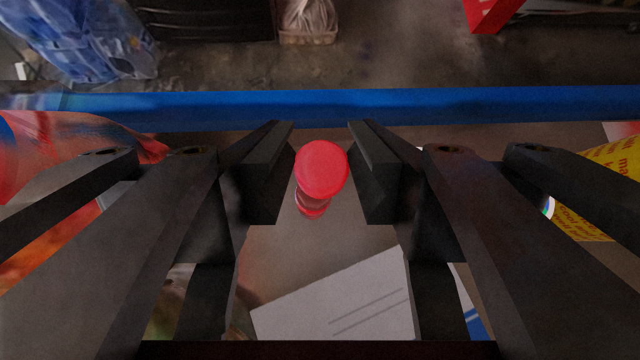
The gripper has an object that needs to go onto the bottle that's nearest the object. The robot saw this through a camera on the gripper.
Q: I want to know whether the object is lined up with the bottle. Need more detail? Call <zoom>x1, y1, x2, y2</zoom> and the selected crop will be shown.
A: <zoom>250, 130, 350, 230</zoom>
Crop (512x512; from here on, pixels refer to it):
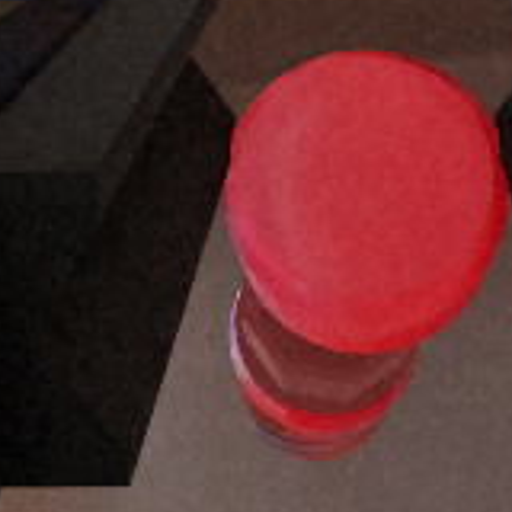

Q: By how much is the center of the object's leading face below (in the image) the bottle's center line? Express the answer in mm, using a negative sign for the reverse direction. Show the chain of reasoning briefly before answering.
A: Lower end at (365, 228), bottle at (332, 293)
Gap along the axis ≈ 17.8 mm
Pushed straight on, it lands at (356, 265)
Its miss has a component of 28.1 px up in the image
Scale that way ≈ 7.61 px/mm
Offset = 28.1 / 7.61 = 3.7 mm
Answer: -3.7

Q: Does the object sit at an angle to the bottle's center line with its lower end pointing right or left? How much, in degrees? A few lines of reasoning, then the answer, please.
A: Lower end at (365, 228)
20 mm back along its center line: (365, 172)
If it were straight, that would be at (379, 172)
The difference has a component of 13.3 px left
At about 10.29 px/mm, that's 13.3 / 10.29 = 1.3 mm
Its rear end leans asin(1.3 / 20) = 4° that way, so its lower end points right
Answer: right, 4°

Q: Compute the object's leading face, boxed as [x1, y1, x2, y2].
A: [238, 108, 493, 354]

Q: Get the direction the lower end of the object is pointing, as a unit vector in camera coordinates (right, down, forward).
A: [0.01, 0.25, 0.97]

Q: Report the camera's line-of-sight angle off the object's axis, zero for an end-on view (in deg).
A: 16°
